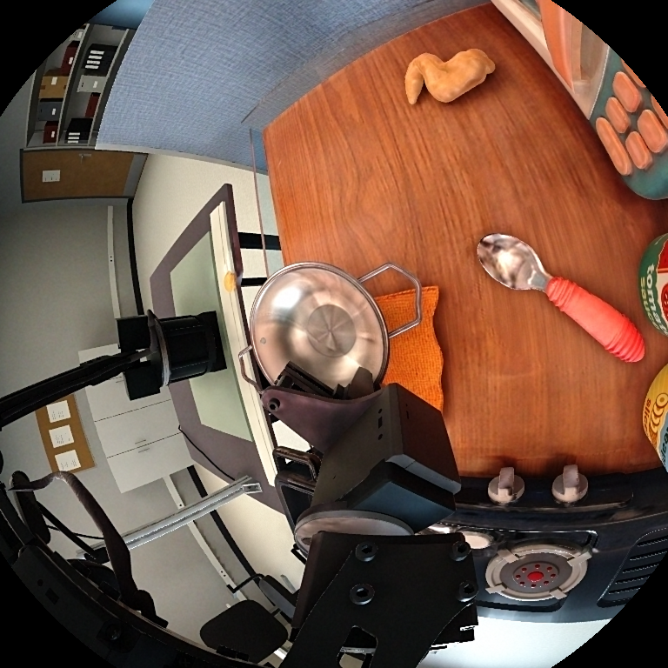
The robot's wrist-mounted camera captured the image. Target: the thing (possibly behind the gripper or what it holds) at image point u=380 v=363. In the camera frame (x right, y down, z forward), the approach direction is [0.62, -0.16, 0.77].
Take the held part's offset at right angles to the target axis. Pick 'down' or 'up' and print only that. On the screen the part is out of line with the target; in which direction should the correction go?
down
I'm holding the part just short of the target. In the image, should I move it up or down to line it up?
down
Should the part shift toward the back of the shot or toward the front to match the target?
Toward the front
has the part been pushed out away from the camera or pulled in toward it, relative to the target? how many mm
pushed out away from the camera, 8.2 mm
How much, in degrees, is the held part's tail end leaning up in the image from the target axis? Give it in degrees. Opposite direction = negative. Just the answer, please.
-9
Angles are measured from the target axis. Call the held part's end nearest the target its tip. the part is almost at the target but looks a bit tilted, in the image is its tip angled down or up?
its tip is angled up.
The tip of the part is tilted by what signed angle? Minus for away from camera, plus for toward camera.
-10°
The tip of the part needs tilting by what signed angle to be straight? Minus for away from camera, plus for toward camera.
+10°
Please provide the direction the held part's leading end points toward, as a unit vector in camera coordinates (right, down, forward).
[0.42, -0.25, 0.87]
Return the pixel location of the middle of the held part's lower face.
(331, 331)
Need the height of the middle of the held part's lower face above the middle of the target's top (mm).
32.9 mm
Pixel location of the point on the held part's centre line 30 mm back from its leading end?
(310, 343)
